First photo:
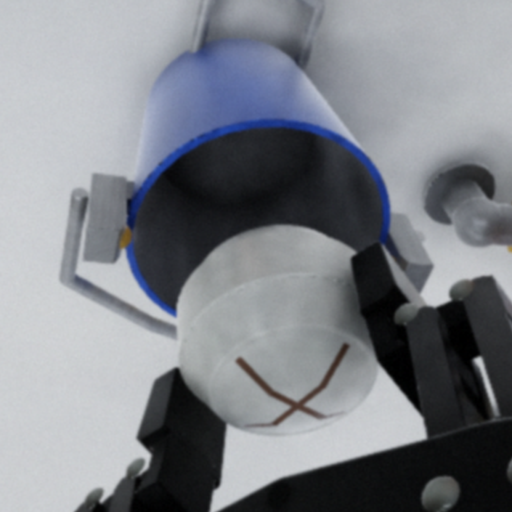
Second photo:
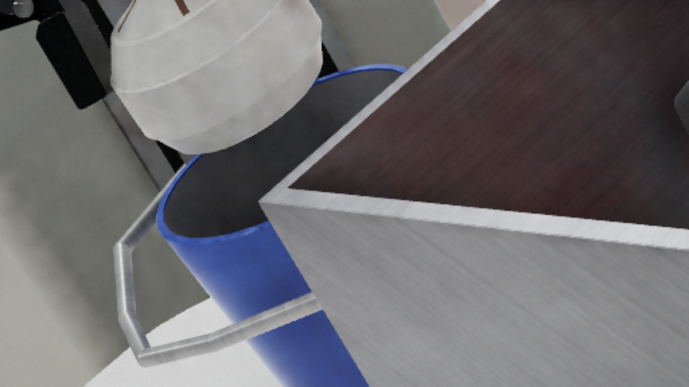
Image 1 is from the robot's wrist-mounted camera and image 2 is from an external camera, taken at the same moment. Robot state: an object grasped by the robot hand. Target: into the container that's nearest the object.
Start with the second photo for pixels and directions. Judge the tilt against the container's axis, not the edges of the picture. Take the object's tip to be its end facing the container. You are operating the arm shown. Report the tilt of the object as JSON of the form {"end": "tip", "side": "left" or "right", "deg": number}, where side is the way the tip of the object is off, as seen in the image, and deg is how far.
{"end": "tip", "side": "right", "deg": 2}
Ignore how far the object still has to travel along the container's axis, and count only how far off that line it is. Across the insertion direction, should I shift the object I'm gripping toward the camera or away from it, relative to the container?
I should shift it away from the camera.
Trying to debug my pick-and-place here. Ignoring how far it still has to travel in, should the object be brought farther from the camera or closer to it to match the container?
Farther
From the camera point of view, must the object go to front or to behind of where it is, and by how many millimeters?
To behind, 2.1 mm
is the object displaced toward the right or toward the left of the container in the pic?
toward the left
